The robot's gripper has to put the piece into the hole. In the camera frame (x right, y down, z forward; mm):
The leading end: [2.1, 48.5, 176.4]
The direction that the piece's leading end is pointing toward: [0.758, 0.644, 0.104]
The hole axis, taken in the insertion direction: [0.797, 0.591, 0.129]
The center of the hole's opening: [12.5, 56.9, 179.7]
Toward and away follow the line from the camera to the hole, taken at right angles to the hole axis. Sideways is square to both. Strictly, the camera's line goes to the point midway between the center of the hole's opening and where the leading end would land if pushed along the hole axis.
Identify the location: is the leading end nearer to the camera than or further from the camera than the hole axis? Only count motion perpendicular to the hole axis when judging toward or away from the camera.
nearer

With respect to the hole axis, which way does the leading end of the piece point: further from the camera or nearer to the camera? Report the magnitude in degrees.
nearer, 1°

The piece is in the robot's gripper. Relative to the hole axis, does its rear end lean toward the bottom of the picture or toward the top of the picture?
up
